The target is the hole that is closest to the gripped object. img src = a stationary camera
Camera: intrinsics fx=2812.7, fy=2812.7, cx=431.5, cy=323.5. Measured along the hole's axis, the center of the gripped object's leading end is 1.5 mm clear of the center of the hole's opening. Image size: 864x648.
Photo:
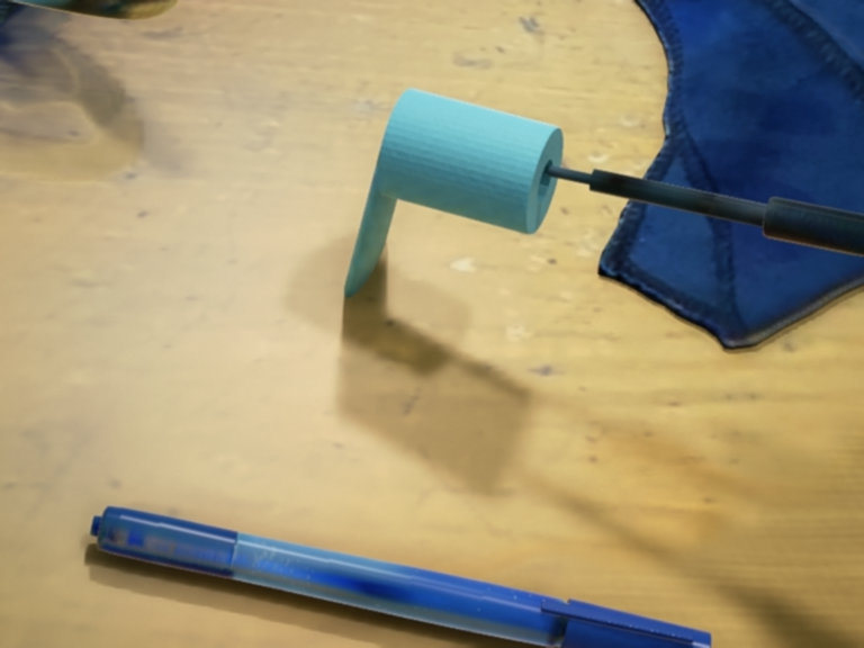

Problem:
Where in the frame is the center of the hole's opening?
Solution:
[545, 181]
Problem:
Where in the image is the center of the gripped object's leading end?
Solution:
[549, 171]
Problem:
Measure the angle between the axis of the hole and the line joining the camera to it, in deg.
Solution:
77
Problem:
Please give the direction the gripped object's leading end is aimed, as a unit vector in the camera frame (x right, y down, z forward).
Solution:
[-0.95, -0.20, 0.25]
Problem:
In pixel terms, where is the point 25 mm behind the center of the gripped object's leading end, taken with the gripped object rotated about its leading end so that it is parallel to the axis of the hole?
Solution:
[665, 201]
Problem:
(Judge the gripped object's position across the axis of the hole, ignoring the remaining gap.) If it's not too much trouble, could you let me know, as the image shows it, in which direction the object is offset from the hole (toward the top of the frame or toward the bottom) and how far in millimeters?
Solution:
Toward the top of the frame, 2.3 mm
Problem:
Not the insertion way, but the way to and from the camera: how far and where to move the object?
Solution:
4.9 mm farther from the camera
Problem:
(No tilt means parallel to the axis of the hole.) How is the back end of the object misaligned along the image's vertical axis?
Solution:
Tilted up
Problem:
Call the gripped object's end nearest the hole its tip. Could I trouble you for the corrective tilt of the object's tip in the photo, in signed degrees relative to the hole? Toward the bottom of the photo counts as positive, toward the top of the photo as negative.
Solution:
-3°
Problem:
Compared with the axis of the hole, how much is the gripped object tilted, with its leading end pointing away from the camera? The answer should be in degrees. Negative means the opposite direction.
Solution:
0
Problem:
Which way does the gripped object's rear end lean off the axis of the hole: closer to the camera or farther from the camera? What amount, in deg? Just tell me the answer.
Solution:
0°
